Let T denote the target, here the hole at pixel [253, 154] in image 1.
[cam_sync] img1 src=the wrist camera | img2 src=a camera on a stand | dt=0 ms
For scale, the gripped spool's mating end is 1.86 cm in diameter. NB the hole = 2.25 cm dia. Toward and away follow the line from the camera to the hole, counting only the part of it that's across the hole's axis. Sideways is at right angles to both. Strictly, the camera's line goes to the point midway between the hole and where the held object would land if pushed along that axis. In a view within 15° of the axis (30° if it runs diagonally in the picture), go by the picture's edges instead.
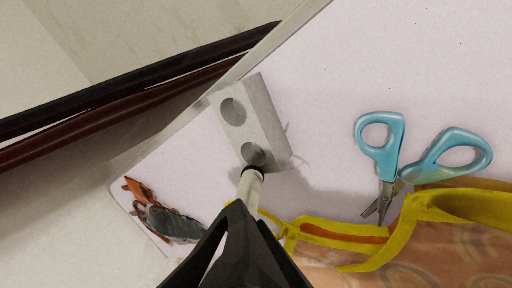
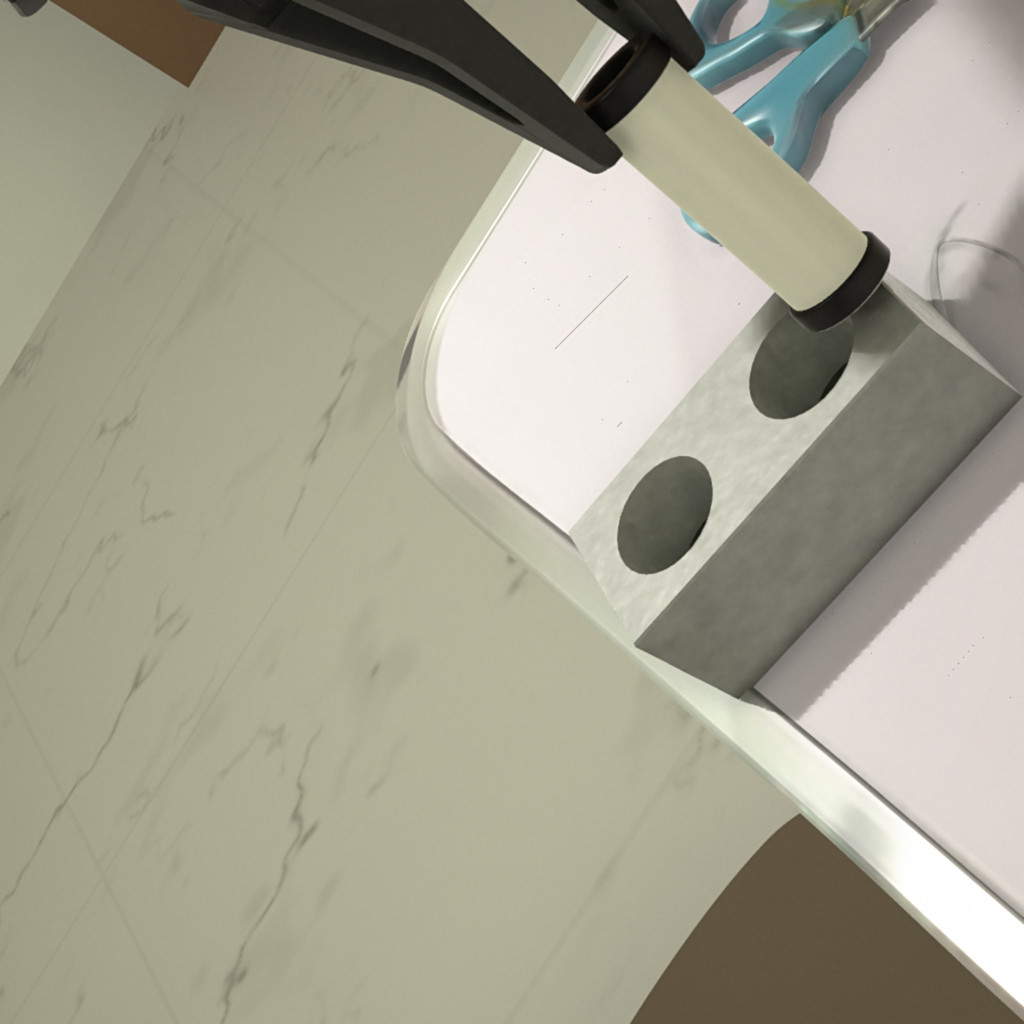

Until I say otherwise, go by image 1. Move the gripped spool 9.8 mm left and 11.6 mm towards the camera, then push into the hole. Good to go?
No. Tilt the gripped spool's rear end 15 degrees left and 14 degrees away from the camera, pivoting on its leading end. Then make that move, and guide it straight in.
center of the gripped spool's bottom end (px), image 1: [253, 174]
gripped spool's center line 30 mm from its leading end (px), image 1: [247, 200]
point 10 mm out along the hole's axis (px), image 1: [246, 161]
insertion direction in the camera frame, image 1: [0.45, -0.49, 0.75]
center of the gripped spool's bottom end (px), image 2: [849, 290]
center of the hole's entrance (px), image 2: [800, 359]
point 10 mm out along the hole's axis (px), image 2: [762, 333]
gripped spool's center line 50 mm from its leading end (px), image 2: [633, 83]
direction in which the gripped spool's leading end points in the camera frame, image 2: [0.73, 0.62, 0.30]
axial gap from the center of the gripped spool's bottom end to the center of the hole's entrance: 5.4 mm
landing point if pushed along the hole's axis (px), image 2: [869, 305]
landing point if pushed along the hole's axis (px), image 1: [256, 170]

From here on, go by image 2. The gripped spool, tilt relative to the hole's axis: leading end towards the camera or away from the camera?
towards

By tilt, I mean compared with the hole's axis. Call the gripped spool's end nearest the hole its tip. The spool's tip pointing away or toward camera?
toward

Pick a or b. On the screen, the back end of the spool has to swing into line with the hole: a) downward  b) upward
a
